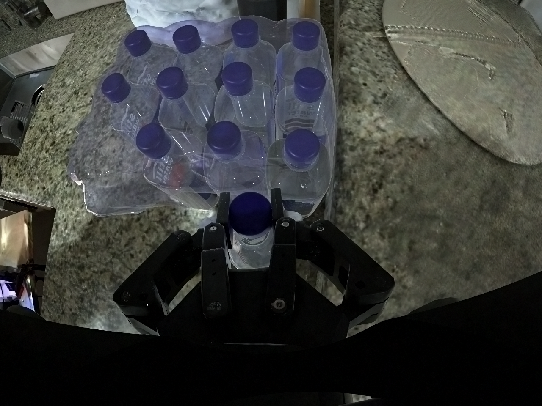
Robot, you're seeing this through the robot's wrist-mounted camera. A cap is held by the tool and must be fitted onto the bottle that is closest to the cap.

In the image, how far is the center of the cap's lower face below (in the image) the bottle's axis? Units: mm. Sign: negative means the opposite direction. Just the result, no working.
-5
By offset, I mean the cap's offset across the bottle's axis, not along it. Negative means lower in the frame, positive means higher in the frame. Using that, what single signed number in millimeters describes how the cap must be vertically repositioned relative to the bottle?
-5 mm
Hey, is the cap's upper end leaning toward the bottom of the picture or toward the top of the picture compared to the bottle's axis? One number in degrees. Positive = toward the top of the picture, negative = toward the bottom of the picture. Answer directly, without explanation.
4
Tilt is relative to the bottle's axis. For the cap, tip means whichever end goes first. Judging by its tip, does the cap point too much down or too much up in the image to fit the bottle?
down
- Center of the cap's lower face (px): (252, 218)
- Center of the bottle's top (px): (250, 226)
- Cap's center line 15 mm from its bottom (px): (250, 214)
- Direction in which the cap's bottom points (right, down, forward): [0.04, 0.27, 0.96]
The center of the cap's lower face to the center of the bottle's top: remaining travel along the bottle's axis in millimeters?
Can't tell exactly from nearly end-on: probably 0 to 15 mm. A look from the side would help.
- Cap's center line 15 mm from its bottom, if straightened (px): (250, 215)
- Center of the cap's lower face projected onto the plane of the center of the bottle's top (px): (253, 219)
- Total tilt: 4 deg
